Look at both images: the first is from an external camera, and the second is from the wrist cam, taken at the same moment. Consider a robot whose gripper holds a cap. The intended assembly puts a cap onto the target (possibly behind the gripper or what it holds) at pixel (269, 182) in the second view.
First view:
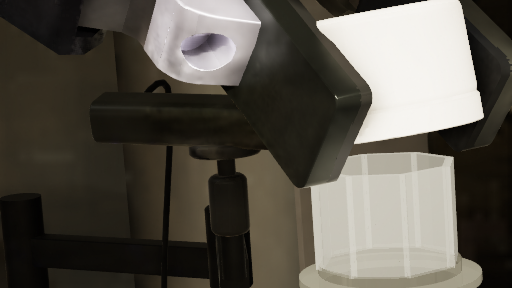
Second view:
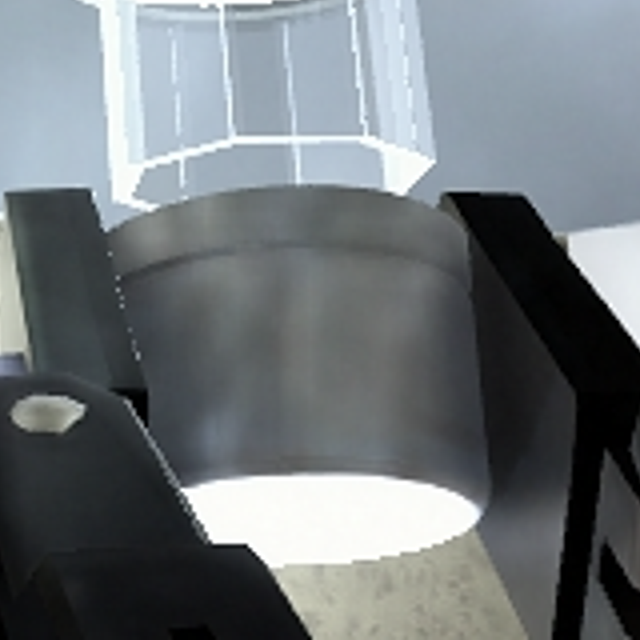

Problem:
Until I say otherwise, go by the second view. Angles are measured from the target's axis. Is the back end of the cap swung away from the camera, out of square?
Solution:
No
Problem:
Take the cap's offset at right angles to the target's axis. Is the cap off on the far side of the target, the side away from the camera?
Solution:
Yes
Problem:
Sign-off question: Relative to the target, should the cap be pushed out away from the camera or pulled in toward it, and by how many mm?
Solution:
In toward the camera, 3 mm
